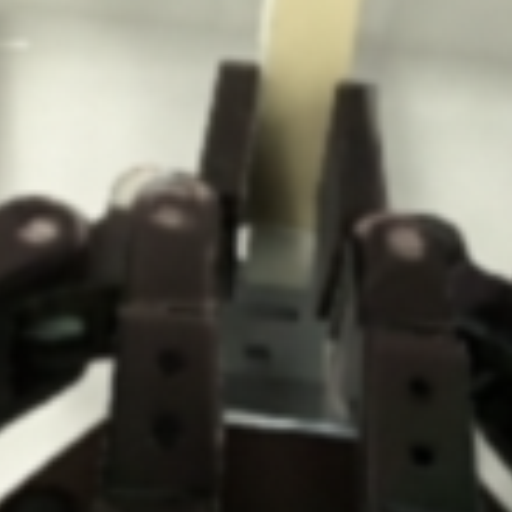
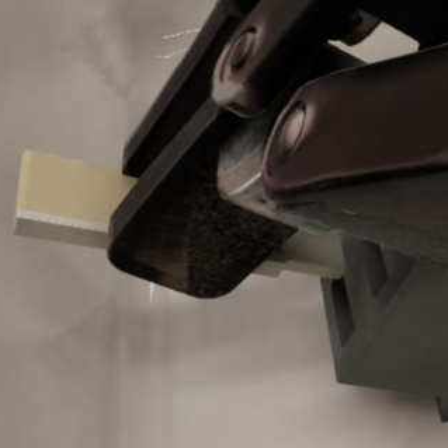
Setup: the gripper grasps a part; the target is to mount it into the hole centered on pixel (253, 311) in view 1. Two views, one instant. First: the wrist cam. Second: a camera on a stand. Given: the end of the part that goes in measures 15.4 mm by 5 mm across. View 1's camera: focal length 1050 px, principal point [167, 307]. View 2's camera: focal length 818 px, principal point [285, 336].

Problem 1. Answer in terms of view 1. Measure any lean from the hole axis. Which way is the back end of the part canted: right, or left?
It's canted left.
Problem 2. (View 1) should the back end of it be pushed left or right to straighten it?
right
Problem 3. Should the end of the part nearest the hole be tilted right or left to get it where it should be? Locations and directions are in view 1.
left
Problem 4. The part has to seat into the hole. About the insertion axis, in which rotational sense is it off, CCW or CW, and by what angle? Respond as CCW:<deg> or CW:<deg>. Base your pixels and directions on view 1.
CW:4.3
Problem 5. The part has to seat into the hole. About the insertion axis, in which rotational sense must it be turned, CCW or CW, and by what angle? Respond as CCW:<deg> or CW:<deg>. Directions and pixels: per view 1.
CCW:4.3
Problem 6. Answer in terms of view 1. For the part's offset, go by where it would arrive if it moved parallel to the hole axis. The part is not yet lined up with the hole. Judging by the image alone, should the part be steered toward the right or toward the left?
Toward the left
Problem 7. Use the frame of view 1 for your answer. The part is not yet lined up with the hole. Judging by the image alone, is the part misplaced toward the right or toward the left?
Toward the right
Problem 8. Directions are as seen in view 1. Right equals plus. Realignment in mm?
-3.4 mm
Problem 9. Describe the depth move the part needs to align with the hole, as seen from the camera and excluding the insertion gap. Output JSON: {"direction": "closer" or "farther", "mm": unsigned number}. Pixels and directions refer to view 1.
{"direction": "closer", "mm": 4.0}
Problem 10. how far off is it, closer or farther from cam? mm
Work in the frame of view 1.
farther, 4.0 mm
